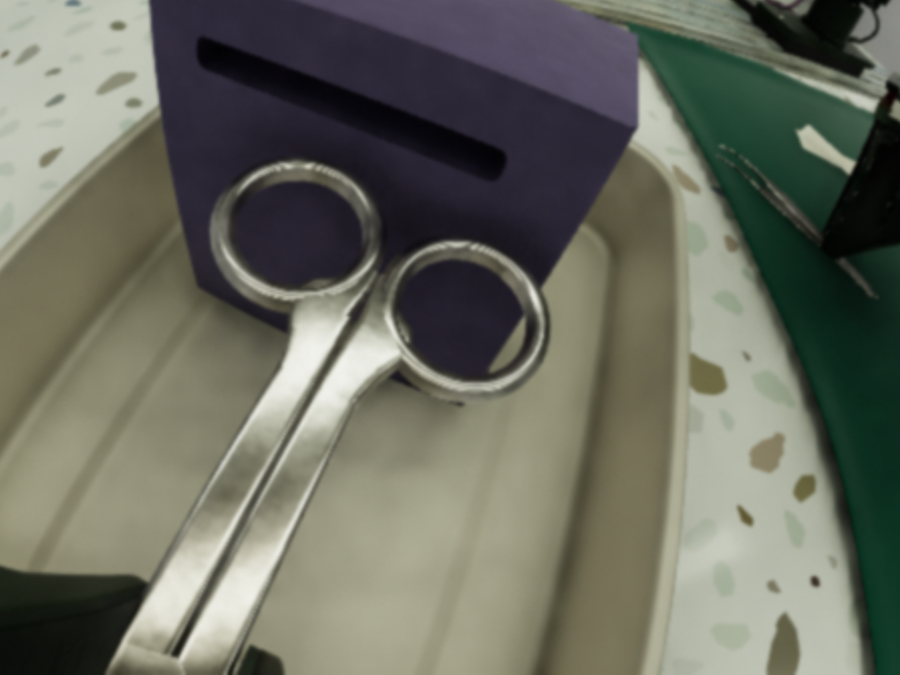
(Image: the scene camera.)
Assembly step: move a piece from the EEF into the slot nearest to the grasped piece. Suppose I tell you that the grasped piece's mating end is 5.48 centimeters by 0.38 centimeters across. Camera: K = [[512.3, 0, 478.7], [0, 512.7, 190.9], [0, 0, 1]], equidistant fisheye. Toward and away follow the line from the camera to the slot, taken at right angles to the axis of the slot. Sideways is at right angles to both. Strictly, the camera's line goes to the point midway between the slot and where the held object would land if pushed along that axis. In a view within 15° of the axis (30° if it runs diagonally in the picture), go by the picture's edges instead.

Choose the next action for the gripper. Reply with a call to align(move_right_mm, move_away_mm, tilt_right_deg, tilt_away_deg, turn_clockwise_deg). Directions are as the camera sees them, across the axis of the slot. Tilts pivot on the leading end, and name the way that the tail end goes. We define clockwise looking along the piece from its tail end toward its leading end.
align(-21.2, -6.2, 1, -1, -5)
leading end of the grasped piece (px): (417, 210)
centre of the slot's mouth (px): (333, 102)
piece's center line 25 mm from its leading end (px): (349, 327)
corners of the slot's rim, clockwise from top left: (195, 33), (511, 153), (497, 185), (197, 66)
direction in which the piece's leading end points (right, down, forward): [0.28, -0.61, 0.74]
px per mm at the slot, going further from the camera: 4.7
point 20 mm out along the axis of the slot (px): (263, 178)
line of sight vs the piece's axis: 47.1 degrees
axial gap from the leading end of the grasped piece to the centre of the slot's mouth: 2.5 mm
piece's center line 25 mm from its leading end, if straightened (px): (354, 329)
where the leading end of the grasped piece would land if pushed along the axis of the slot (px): (422, 200)
